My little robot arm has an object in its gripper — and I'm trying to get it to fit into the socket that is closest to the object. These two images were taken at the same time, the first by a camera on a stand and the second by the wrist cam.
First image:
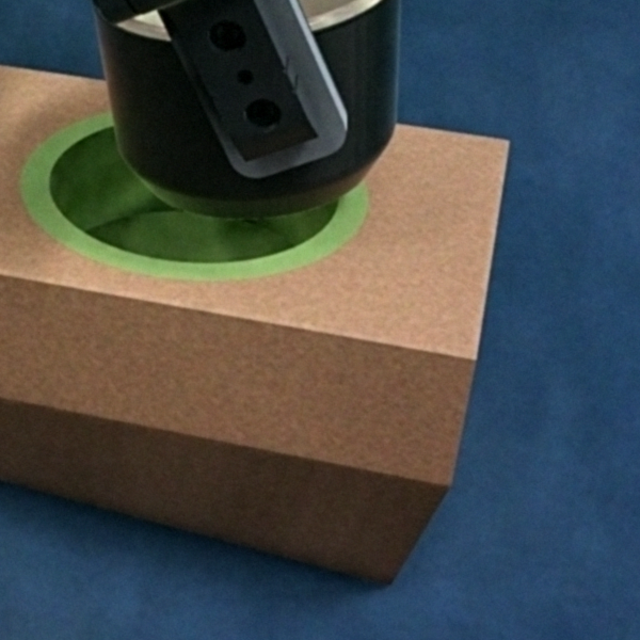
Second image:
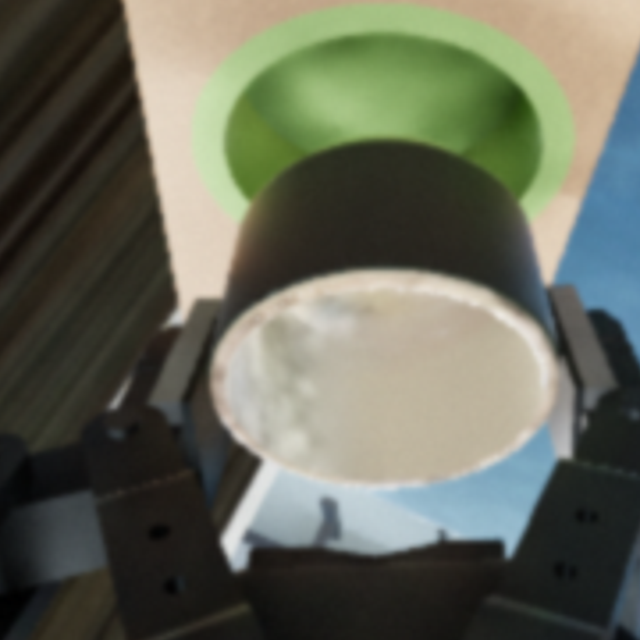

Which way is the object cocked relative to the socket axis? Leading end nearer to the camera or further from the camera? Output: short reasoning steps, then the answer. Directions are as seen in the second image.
If it were straight, the object would be seen about 51° from end-on
It's seen about 43° from end-on
Its back end leans 51 - 43 = 8° nearer to the camera, so its leading end points further from the camera
=> Further

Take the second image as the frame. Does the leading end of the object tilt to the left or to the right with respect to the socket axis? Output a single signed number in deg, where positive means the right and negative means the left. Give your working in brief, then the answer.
Leading end at (385, 227)
30 mm back along its center line: (386, 343)
If it were straight, that would be at (386, 358)
The difference has a component of 0.2 px to the left
At about 5.61 px/mm, that's 0.2 / 5.61 = 0.0 mm
Its back end leans asin(0.0 / 30) = 0° that way
=> 0

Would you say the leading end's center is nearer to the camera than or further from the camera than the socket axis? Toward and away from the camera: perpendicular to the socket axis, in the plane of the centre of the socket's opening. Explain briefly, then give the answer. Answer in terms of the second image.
The second image: leading end at (385, 227), socket at (384, 158)
The first image: leading end at (257, 163), socket at (193, 184)
Let g be the gap along the axis, d the offset away from the second image's camera, and s the offset to the right in the second image
s ≈ 0.2 mm
In the second image it looks 13.9 mm out along the axis: 0.73 g + 0.68 d = 13.9
In the first image it looks 12.9 mm across the axis (right is positive): 0.99 d + 0.11 s = 12.9
Solving: g = 6.9 mm, d = 13.0 mm
=> Further
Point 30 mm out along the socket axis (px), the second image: (384, 285)
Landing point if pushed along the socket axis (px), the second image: (385, 201)
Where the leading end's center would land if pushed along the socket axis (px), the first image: (254, 191)

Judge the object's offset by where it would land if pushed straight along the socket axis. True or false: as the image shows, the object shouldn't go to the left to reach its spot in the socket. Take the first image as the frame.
False
